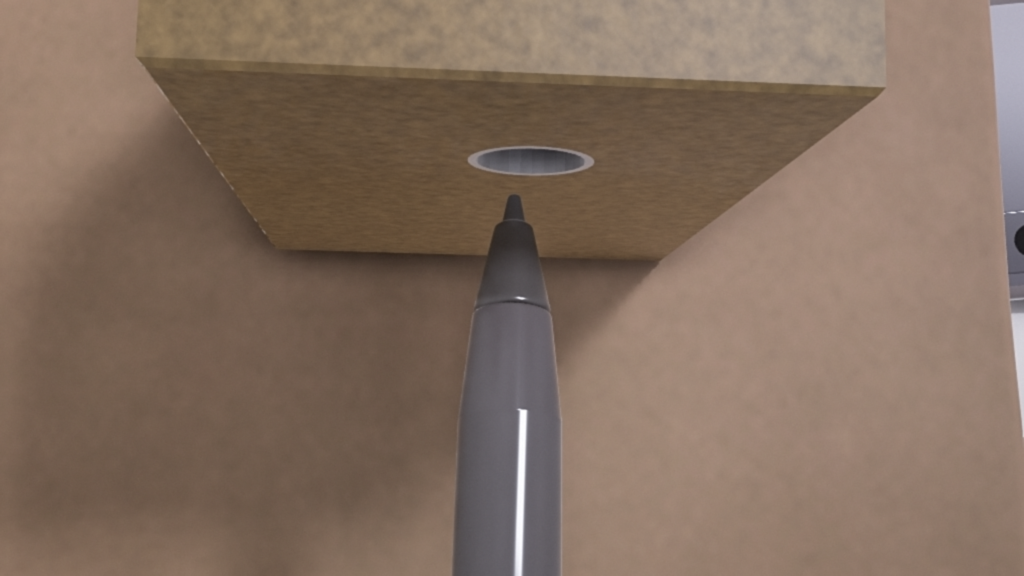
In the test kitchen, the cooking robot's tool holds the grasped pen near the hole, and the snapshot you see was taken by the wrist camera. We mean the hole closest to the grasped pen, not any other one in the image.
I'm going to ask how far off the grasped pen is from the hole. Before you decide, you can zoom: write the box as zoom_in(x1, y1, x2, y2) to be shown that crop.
zoom_in(370, 100, 830, 560)
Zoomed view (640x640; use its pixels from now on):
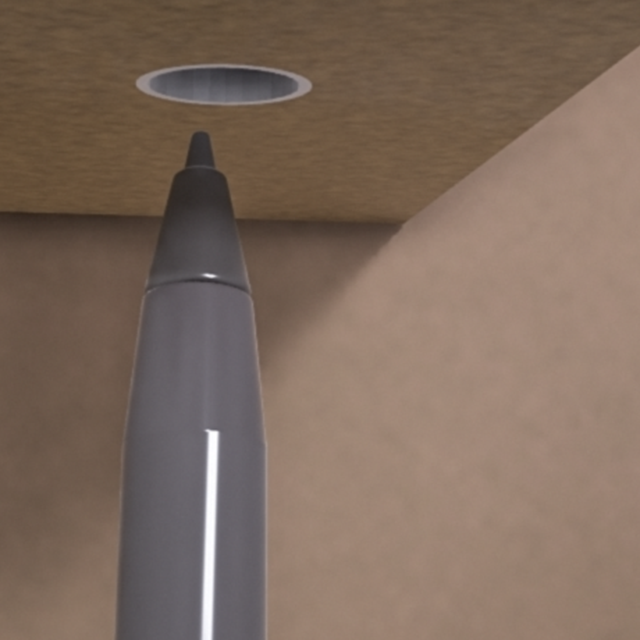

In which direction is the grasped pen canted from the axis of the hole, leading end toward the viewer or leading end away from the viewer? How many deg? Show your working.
If it were straight, the grasped pen would be seen about 78° from end-on
It's seen about 66° from end-on
Its back end leans 78 - 66 = 12° toward the viewer, so its leading end points away from the viewer
So: Away, 12°

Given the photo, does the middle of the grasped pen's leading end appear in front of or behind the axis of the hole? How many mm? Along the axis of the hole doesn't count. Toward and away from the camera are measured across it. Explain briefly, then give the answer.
Leading end at [200, 130], hole at [223, 85]
Gap along the axis ≈ 3.1 mm
Pushed straight in, it lands at [201, 85]
Its miss has a component of 0.0 px away from the viewer
Scale that way ≈ 3.38 px/mm
Offset = 0.0 / 3.38 = 0.0 mm
So: 0.0 mm

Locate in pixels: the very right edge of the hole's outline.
[300, 87]

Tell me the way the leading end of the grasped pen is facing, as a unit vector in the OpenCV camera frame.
[0.02, -0.94, 0.34]

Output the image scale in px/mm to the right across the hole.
14.7

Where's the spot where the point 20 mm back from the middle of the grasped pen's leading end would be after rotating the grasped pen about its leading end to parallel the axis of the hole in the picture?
[195, 427]

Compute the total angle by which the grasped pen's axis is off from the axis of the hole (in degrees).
13°
